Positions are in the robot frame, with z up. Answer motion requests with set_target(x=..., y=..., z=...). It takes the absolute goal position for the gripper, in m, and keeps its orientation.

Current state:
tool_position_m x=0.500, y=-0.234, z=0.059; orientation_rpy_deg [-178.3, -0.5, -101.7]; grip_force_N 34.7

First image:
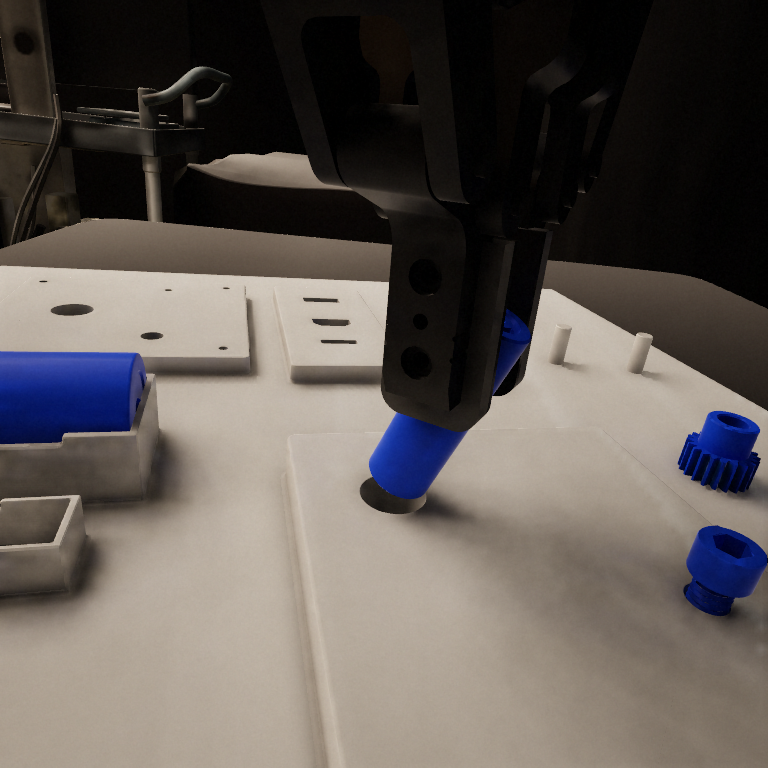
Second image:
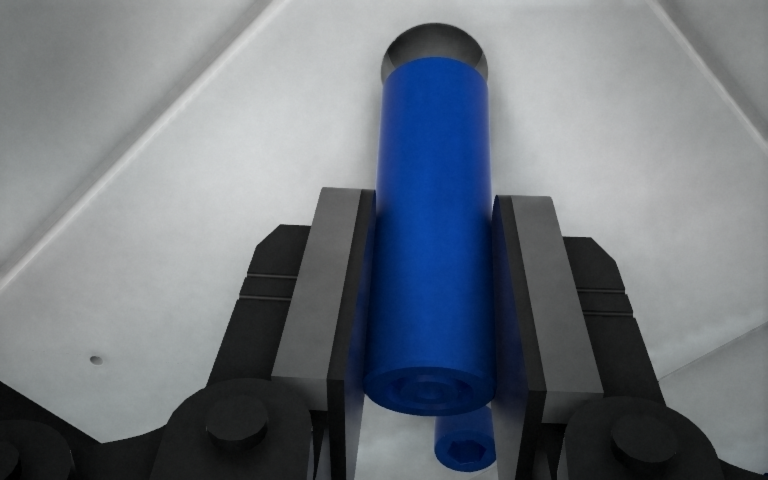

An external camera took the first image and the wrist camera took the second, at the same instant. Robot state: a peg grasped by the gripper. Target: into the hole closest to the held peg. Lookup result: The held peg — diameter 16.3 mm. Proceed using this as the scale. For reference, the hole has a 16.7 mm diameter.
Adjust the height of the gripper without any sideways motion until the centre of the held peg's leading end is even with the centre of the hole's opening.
set_target(x=0.500, y=-0.234, z=0.053)
